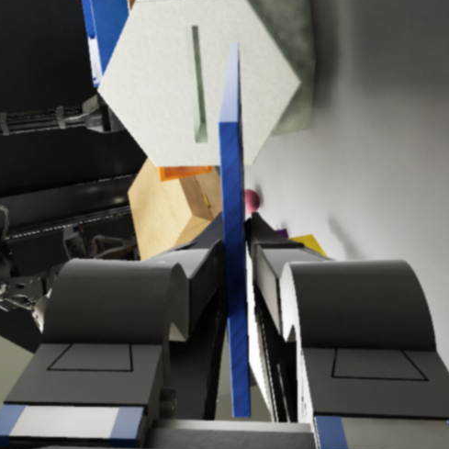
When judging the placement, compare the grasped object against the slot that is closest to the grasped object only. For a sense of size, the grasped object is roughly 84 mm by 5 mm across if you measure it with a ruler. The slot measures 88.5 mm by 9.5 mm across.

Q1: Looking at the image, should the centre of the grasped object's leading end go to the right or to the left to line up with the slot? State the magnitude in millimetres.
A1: 30 mm left
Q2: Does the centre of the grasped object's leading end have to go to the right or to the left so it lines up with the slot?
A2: left
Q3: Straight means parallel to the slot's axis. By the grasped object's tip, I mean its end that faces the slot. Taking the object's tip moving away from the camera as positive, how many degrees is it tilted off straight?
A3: 9°
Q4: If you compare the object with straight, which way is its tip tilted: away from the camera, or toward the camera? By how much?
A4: Away from the camera, 9 degrees
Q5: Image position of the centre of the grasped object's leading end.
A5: (237, 106)
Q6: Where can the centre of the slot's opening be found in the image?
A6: (196, 86)
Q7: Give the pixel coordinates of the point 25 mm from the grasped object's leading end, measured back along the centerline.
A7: (237, 115)
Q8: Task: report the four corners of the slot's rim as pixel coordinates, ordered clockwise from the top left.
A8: (184, 25), (197, 24), (208, 142), (195, 143)
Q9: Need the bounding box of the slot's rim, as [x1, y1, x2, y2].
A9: [184, 24, 208, 143]
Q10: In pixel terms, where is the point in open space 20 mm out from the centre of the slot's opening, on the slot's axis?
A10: (193, 96)
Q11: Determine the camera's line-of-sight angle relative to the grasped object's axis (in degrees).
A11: 13
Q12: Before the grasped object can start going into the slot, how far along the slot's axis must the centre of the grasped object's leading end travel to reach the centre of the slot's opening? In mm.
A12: 25 mm
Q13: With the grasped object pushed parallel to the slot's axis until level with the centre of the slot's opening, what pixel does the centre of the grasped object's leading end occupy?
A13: (238, 92)
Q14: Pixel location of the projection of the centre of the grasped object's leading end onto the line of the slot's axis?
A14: (192, 99)
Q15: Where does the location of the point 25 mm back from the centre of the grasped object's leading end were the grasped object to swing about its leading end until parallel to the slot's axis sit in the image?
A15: (236, 121)
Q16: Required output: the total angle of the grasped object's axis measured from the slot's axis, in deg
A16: 9
